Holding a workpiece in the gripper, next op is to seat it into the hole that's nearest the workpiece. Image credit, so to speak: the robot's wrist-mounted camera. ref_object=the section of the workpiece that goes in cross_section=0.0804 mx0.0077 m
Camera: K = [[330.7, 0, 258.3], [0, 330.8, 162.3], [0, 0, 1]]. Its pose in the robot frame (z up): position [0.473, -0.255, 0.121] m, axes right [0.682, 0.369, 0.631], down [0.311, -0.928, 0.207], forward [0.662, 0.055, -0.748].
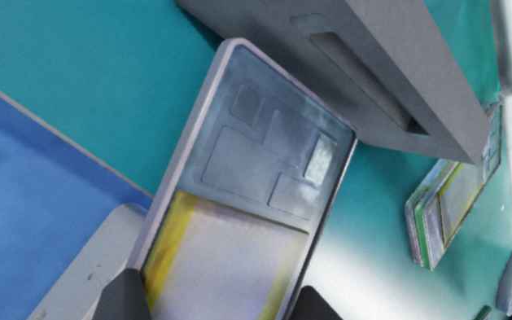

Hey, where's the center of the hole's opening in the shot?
[379, 94]

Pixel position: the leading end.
[305, 90]

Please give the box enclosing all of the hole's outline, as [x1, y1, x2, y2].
[305, 31, 430, 135]

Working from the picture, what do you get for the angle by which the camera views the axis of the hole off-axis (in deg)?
69 degrees

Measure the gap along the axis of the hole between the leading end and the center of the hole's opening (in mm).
8.9 mm

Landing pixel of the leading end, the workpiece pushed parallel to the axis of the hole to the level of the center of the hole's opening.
[313, 69]

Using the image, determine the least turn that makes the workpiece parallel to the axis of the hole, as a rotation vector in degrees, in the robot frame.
[0, 0, 1]

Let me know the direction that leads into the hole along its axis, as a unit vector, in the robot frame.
[0.00, 1.00, 0.00]

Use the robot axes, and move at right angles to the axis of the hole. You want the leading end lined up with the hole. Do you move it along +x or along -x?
+x

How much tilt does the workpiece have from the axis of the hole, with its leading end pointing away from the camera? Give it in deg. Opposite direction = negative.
1

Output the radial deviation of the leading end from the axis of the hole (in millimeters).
27.3 mm
